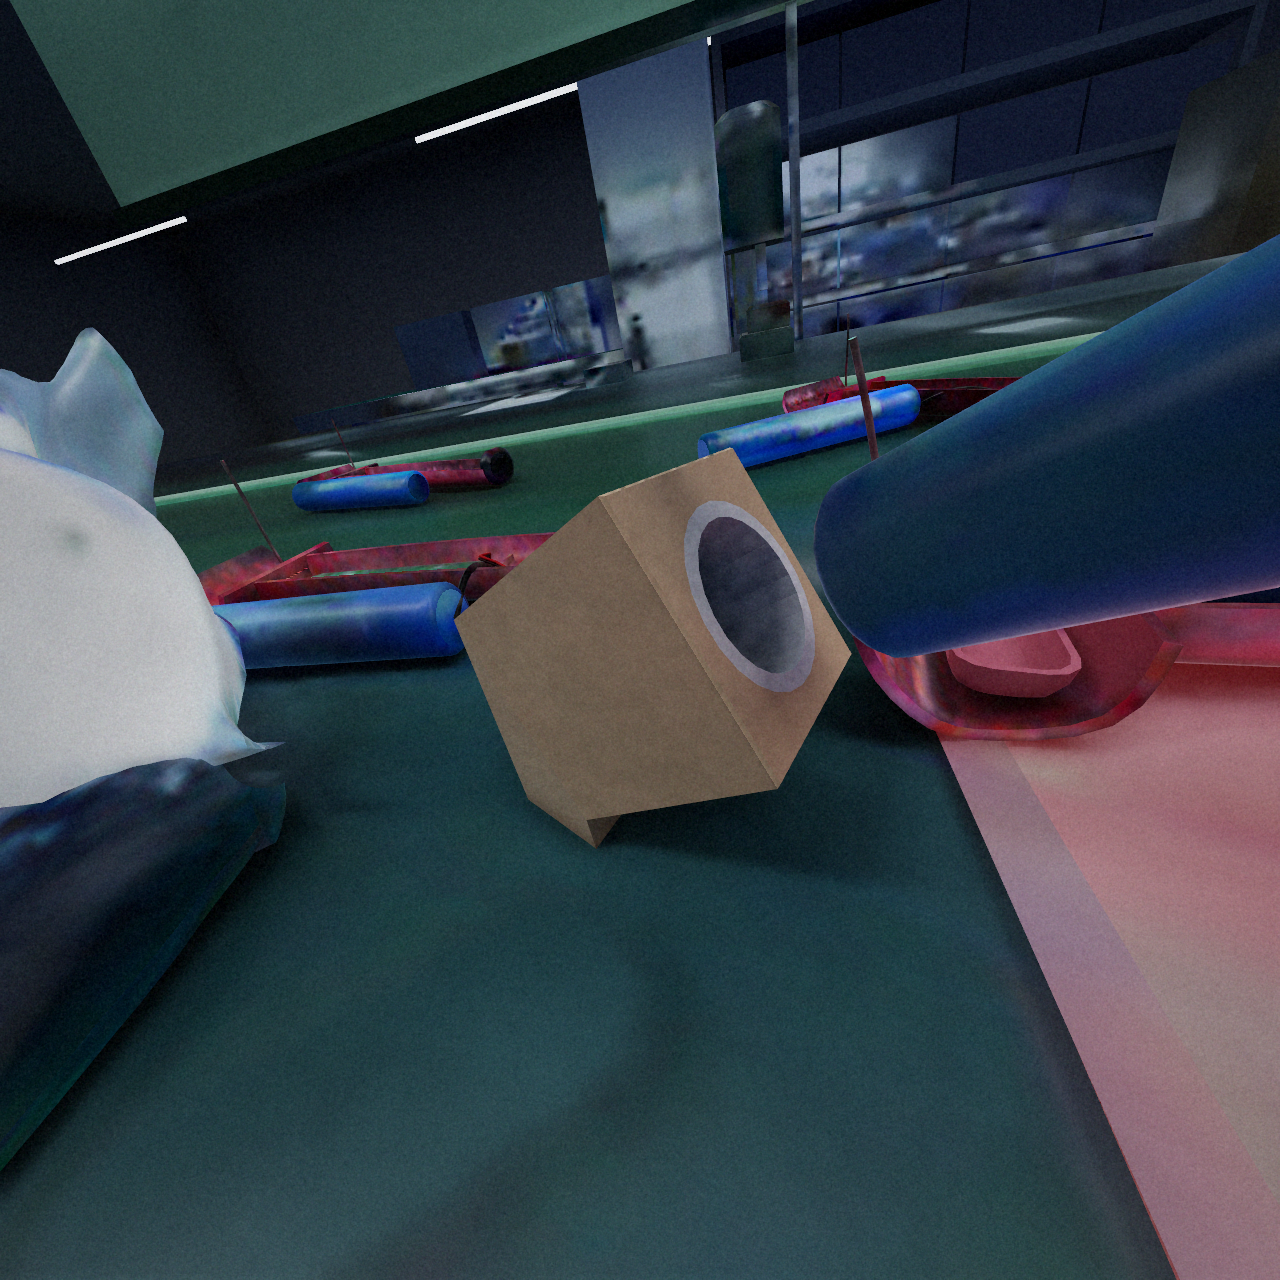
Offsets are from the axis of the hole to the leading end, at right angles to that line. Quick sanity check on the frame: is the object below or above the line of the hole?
Below
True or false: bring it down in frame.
False
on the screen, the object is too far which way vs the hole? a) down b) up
a
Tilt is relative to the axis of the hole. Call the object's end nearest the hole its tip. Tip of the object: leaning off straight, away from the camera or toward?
Away
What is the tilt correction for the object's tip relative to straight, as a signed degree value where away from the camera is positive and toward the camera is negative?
-14°
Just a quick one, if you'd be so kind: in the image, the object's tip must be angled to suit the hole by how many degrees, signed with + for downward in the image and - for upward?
+3°
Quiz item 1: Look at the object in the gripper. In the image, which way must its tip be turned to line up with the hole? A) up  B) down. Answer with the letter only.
B
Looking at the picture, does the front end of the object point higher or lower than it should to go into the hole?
higher
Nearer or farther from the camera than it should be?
farther
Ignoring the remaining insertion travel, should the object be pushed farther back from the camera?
No.
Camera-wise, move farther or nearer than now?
Nearer
